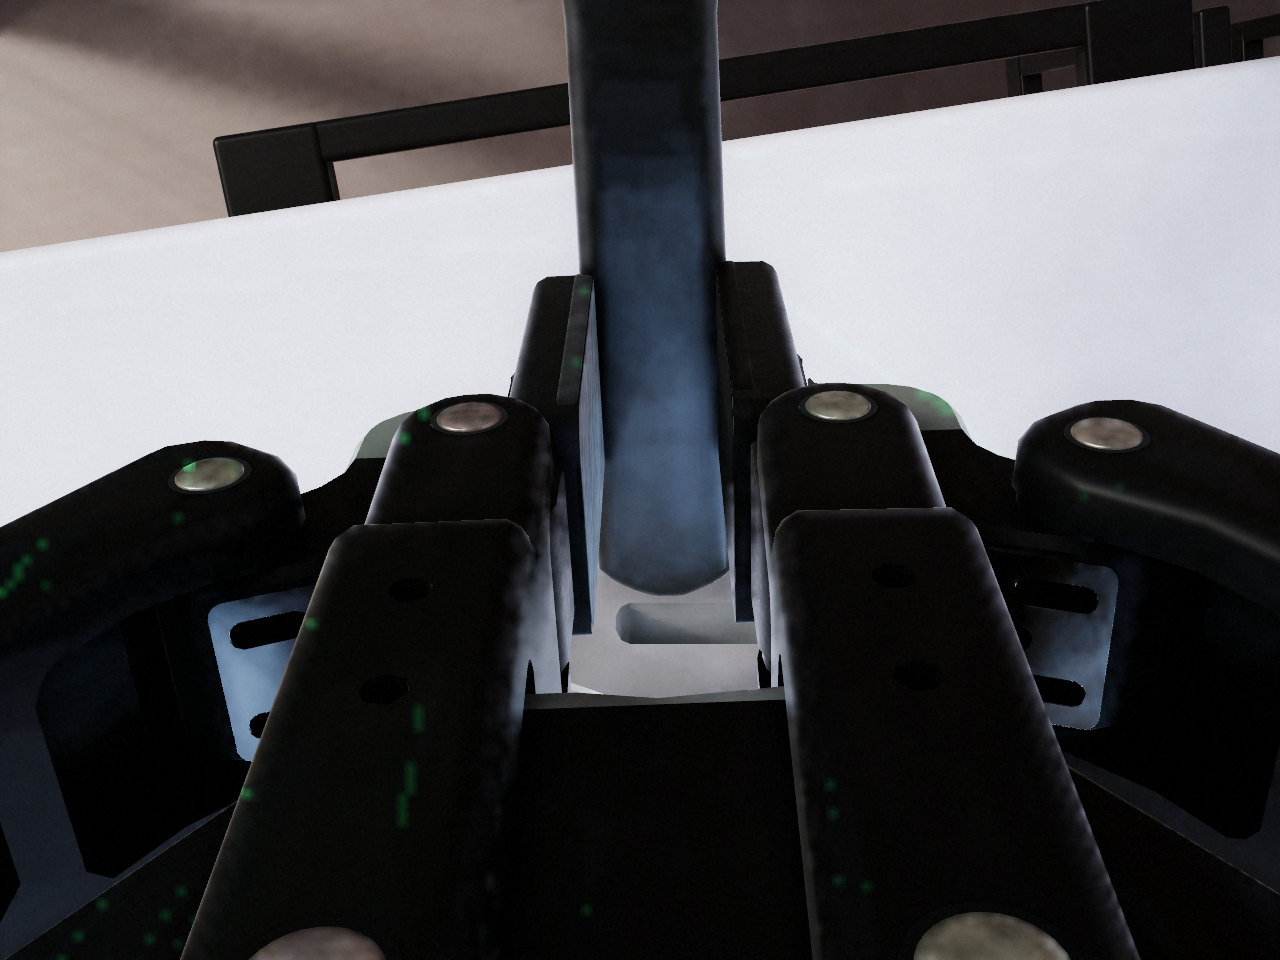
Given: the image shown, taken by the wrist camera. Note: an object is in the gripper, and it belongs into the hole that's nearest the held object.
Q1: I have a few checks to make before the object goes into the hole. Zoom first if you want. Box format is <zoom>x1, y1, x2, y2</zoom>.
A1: <zoom>340, 0, 1110, 770</zoom>
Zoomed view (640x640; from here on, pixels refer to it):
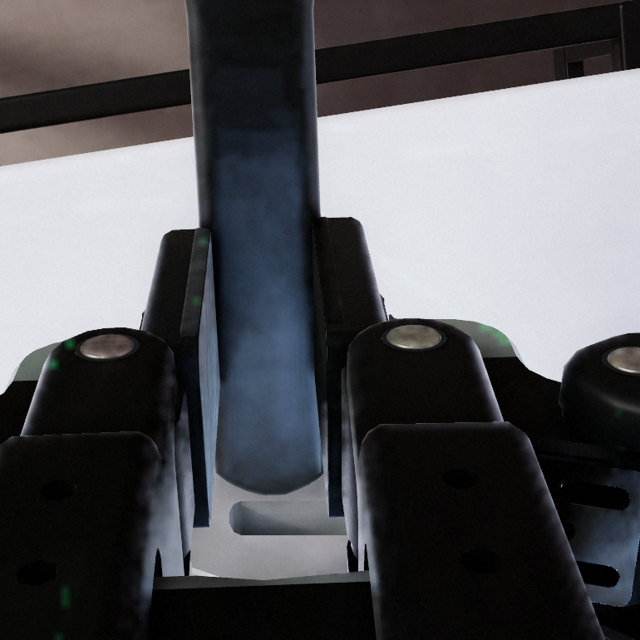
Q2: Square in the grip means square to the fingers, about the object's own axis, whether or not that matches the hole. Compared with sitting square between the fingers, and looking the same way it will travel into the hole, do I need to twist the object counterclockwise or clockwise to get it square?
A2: counterclockwise
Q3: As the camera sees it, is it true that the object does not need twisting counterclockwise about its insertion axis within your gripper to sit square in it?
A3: No
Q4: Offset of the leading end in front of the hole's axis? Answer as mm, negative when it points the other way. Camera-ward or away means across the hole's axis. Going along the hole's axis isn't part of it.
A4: -0.2
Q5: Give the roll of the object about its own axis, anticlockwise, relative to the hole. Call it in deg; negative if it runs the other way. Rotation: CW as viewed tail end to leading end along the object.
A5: -3
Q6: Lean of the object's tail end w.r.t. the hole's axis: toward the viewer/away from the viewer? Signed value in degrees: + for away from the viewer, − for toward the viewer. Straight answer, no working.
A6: -2
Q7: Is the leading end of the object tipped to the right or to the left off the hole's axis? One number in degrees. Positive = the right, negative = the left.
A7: 3
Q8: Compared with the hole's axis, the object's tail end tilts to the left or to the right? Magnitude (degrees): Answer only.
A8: Left, 3 degrees
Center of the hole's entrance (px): [303, 517]
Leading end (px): [272, 492]
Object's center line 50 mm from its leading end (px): [257, 146]
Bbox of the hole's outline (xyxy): [229, 500, 377, 535]
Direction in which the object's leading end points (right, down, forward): [0.05, 0.87, 0.48]
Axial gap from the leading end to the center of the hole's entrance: 4.0 mm
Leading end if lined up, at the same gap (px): [304, 494]
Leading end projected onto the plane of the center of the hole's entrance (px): [271, 515]
